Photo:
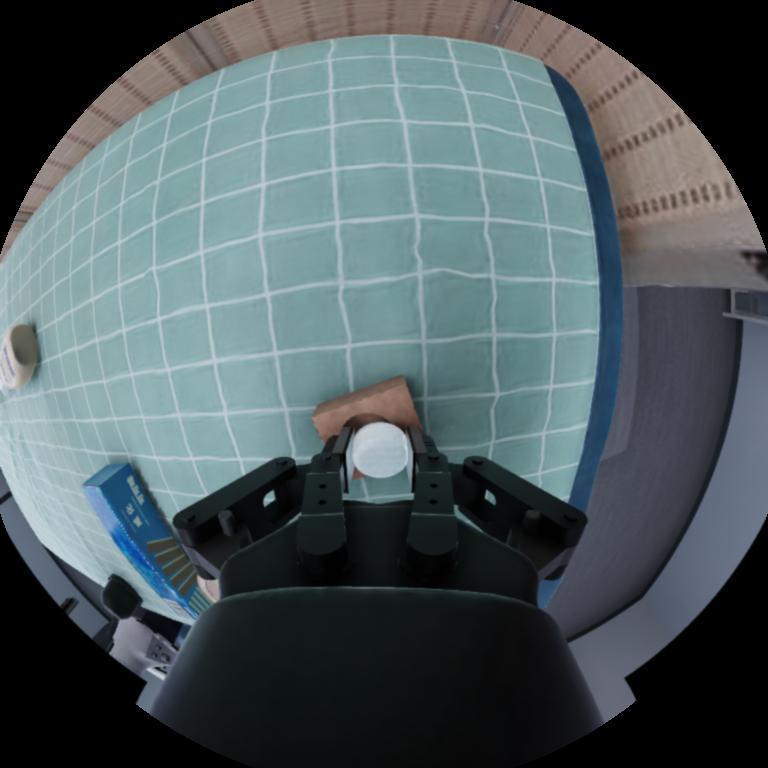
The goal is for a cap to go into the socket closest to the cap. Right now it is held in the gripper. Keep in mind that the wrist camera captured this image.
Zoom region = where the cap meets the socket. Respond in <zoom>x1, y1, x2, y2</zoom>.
<zoom>310, 350, 460, 500</zoom>
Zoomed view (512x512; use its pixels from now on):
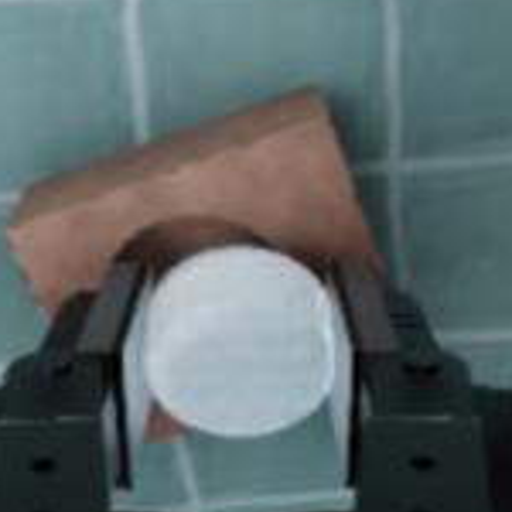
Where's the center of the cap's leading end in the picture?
[239, 318]
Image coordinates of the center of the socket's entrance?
[197, 302]
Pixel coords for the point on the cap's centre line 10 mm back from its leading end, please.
[239, 359]
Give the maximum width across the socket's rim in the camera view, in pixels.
189
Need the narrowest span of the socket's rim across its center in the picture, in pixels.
166
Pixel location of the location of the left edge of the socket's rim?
[102, 301]
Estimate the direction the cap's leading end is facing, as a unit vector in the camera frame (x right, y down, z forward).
[-0.02, -0.48, 0.88]
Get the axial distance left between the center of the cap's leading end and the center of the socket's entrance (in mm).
6
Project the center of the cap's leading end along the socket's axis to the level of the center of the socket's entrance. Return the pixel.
[238, 301]
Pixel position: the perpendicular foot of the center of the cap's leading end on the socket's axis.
[196, 318]
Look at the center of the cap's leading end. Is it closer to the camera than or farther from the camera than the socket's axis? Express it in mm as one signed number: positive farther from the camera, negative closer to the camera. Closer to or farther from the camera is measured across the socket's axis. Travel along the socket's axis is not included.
0
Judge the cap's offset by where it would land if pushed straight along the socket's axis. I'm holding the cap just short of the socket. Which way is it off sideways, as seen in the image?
Right.
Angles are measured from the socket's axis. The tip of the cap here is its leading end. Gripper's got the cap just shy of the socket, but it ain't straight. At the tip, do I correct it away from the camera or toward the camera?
Away
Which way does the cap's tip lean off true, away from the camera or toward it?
Toward
